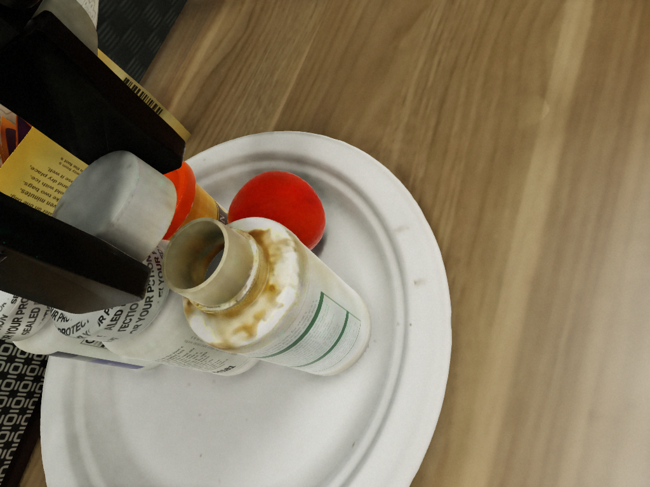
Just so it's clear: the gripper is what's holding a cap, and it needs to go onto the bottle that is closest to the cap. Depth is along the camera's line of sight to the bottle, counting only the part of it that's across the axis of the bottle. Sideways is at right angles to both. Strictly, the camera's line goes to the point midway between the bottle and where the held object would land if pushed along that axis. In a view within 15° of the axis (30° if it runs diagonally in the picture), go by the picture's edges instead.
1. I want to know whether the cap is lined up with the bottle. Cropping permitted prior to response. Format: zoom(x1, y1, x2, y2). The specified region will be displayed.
zoom(60, 120, 270, 330)
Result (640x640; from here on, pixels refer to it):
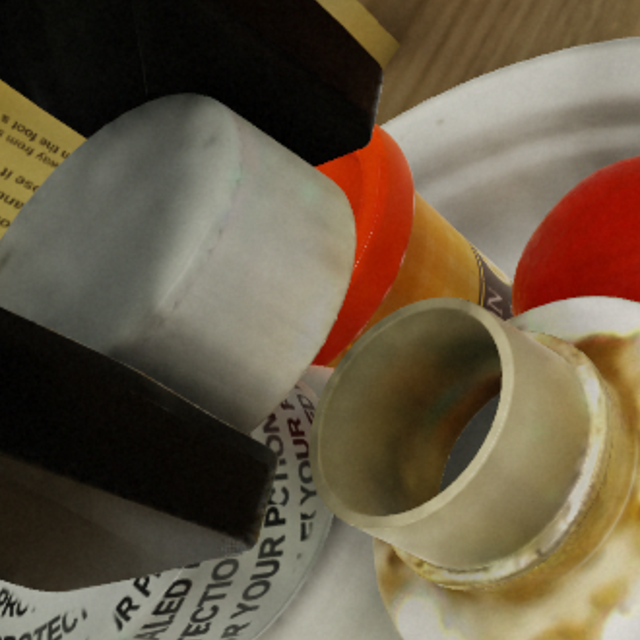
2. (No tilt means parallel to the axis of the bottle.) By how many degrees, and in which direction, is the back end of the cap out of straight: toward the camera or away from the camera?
5°, away from the camera
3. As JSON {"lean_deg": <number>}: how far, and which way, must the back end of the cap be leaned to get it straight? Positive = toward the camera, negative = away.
{"lean_deg": 5}
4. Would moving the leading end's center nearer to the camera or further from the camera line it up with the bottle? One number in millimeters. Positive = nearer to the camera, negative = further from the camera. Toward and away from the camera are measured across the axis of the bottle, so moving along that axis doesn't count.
5.8
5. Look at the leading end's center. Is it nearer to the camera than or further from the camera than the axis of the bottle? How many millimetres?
Further, 5.8 mm
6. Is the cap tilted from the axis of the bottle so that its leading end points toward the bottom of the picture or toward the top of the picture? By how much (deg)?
Down, 1 deg
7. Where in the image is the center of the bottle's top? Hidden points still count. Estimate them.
[406, 407]
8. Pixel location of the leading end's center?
[223, 320]
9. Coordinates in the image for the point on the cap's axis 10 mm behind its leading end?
[106, 251]
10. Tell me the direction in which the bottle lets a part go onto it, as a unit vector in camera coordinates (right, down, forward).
[0.39, 0.40, 0.83]
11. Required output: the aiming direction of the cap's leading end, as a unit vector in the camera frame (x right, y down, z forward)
[0.44, 0.45, 0.78]
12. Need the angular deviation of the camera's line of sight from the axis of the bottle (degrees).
48 deg
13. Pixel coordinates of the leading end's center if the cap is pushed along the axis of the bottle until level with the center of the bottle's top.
[360, 394]
